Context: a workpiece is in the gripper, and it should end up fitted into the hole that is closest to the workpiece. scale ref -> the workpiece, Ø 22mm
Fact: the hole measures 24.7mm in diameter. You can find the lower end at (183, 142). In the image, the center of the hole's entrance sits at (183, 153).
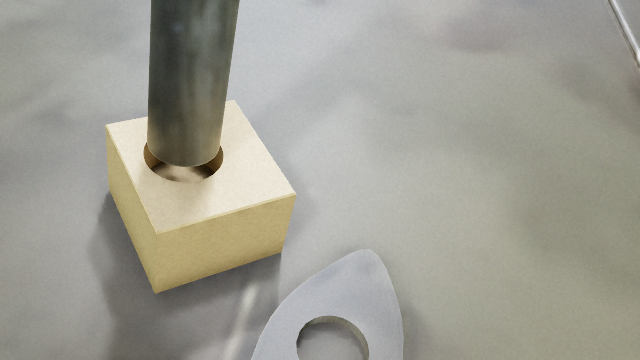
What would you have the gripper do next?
It's lined up and straight, so push it straight in.
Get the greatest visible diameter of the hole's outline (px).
80
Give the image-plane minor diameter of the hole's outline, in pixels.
55
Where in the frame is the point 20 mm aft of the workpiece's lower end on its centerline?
(188, 91)
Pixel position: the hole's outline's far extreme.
(185, 127)
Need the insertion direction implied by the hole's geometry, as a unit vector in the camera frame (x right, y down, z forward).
[-0.20, 0.68, 0.71]
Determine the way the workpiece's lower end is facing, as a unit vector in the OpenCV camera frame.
[-0.21, 0.70, 0.68]
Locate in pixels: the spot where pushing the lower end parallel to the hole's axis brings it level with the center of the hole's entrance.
(183, 153)
